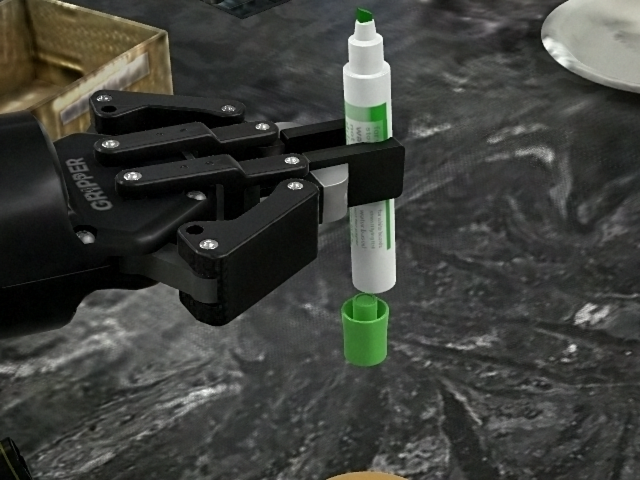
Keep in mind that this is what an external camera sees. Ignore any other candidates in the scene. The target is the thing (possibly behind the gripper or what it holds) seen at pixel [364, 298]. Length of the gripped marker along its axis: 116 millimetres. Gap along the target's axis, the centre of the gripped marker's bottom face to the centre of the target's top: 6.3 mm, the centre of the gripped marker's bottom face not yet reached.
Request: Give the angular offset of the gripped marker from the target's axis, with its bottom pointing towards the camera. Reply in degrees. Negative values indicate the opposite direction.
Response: 0
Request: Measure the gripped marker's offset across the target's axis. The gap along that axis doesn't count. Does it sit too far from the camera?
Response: Yes.
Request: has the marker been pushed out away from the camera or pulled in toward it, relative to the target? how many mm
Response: pushed out away from the camera, 2.4 mm
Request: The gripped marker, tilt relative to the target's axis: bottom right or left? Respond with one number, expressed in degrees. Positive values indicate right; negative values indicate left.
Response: 1
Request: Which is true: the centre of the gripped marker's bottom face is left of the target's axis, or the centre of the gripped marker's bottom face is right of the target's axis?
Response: right
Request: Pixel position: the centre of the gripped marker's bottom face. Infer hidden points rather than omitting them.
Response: (374, 282)
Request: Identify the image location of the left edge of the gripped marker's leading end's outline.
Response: (352, 282)
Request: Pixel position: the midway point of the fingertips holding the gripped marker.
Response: (386, 155)
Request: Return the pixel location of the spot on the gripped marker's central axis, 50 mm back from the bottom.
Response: (370, 171)
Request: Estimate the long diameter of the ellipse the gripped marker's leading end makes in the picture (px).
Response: 43 px
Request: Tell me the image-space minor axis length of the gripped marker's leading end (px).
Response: 24 px
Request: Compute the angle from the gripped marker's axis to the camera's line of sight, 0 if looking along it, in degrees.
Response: 56°
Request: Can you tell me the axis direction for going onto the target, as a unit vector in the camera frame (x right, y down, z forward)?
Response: [0.03, 0.84, 0.54]
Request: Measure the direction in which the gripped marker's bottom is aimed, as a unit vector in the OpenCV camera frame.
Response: [0.05, 0.84, 0.54]
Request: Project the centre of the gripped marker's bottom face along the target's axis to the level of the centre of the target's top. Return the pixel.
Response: (374, 295)
